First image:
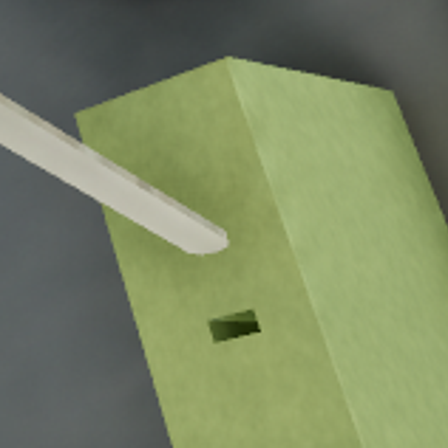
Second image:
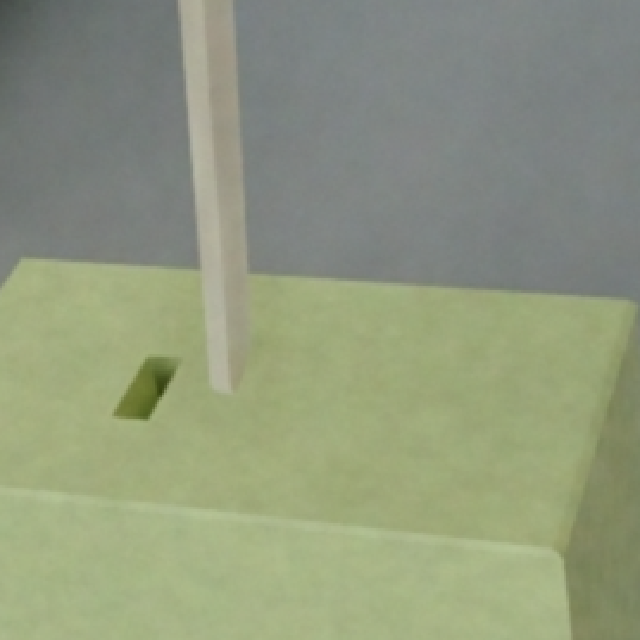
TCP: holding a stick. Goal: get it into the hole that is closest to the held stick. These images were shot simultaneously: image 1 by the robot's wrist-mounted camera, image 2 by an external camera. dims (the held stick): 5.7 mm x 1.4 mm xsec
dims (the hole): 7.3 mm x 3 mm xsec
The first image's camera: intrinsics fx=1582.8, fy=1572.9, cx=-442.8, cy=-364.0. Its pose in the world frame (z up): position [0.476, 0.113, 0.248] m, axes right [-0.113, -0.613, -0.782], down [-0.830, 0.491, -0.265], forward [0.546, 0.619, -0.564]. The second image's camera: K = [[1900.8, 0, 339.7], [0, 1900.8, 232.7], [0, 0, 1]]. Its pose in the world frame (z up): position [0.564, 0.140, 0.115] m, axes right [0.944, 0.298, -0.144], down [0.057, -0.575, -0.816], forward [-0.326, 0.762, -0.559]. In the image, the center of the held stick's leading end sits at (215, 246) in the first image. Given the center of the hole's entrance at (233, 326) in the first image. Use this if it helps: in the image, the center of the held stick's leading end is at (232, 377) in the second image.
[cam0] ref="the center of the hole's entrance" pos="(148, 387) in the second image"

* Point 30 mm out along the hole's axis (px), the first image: (105, 322)
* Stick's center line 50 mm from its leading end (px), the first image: (20, 131)
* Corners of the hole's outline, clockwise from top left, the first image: (207, 320), (253, 308), (260, 331), (214, 343)
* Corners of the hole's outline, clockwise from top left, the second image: (148, 355), (183, 358), (147, 420), (111, 416)
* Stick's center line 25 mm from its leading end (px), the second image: (214, 112)
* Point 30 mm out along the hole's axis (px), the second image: (56, 36)
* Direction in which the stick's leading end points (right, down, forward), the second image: [0.00, 0.70, 0.72]
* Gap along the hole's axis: 5.2 mm
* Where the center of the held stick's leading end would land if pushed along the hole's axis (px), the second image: (245, 433)
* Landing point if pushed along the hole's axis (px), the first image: (235, 248)

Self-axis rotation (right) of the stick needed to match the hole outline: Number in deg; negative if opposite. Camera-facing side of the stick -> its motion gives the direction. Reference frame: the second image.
-4.1

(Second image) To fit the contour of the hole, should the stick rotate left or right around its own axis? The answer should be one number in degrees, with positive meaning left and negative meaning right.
4.1

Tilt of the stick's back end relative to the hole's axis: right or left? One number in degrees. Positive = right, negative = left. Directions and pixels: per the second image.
5.3

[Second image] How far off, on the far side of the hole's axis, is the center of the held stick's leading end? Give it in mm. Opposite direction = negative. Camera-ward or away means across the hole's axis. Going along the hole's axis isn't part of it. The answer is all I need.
-8.1

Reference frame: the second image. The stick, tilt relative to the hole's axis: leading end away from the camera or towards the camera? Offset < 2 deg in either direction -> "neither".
Away

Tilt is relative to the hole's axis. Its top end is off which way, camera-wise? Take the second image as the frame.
Toward the camera.

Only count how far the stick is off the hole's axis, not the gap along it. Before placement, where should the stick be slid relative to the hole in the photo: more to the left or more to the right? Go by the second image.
It should be slid more to the left.

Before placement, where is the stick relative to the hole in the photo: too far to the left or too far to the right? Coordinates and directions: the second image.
It's too far to the right.

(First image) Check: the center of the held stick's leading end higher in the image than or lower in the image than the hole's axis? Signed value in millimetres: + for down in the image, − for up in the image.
-10.1

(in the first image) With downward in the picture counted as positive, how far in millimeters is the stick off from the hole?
-10.1 mm
